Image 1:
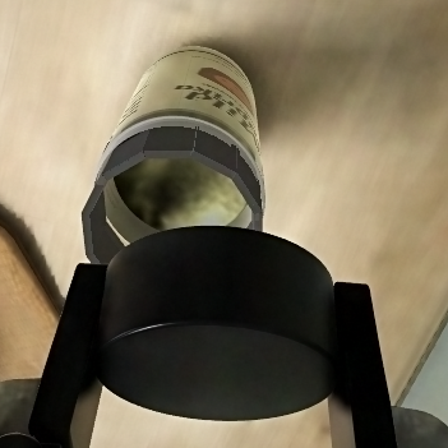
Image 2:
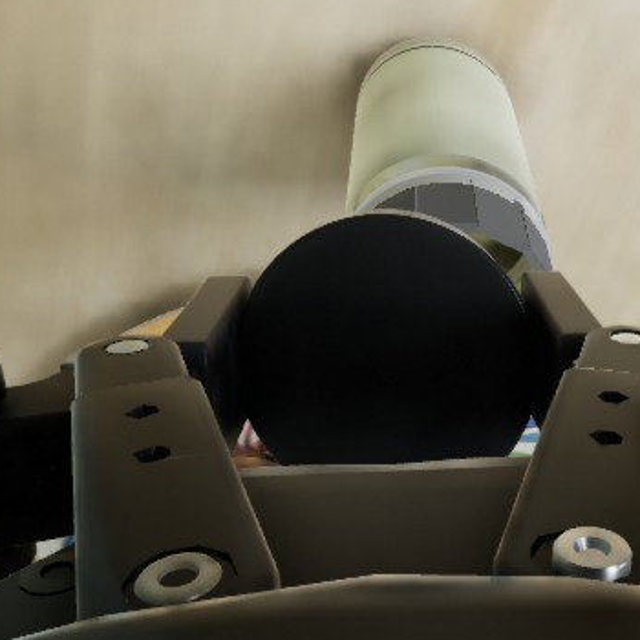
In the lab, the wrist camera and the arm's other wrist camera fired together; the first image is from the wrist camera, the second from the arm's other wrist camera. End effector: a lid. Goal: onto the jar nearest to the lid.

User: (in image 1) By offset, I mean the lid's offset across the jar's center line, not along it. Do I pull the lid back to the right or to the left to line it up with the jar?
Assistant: left
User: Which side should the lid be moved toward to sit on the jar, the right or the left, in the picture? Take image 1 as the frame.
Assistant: left
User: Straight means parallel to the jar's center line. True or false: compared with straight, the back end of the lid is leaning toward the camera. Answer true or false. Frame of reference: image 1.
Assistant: false
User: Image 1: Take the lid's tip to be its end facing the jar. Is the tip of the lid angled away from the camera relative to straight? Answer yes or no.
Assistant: no
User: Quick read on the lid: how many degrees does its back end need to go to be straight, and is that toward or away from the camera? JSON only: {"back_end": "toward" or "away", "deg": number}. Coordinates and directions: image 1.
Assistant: {"back_end": "toward", "deg": 27}
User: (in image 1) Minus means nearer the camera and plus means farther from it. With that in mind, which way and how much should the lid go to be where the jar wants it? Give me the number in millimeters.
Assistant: -3.8 mm
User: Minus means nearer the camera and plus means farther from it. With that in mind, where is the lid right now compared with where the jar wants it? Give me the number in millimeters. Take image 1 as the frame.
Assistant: +3.8 mm
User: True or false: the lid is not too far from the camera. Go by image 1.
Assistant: False
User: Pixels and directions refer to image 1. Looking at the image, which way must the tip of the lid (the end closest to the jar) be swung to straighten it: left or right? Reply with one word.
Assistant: right
